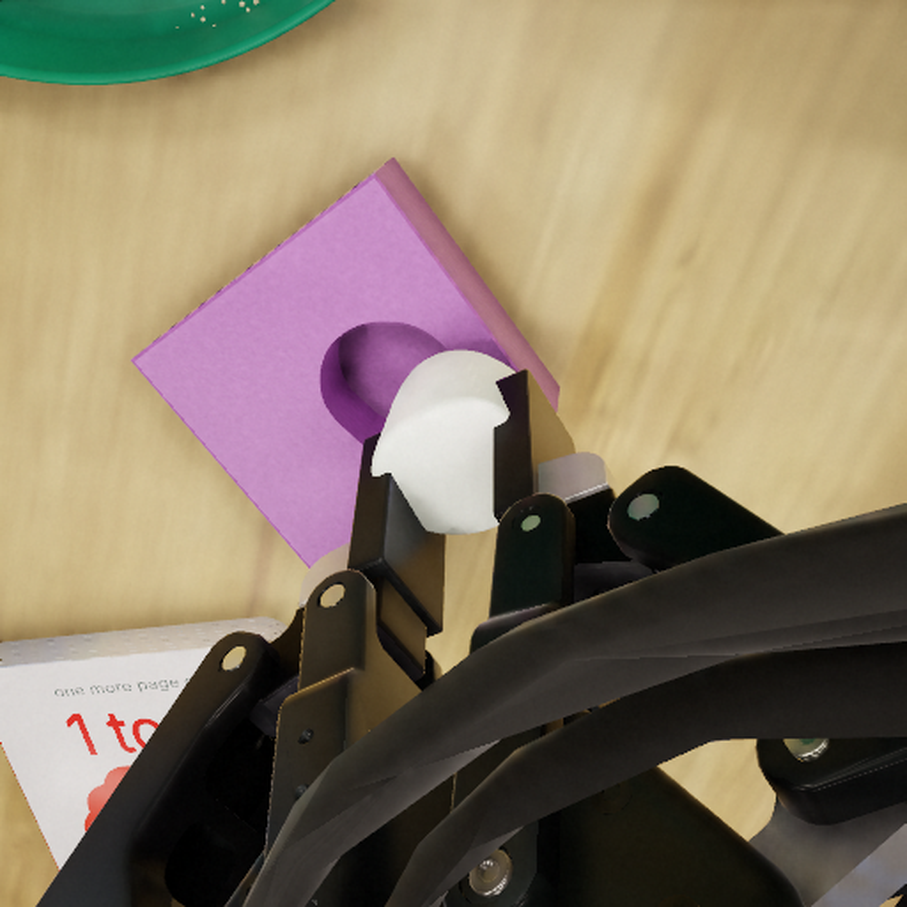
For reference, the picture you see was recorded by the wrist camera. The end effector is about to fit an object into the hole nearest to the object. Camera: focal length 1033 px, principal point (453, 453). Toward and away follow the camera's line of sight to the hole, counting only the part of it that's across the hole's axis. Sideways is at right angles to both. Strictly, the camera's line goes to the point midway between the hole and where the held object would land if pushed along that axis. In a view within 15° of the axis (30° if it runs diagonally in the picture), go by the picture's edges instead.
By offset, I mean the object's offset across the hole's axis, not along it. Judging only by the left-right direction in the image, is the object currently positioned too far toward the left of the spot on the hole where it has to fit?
No
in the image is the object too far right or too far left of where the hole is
too far right
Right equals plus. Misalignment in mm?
16.6 mm
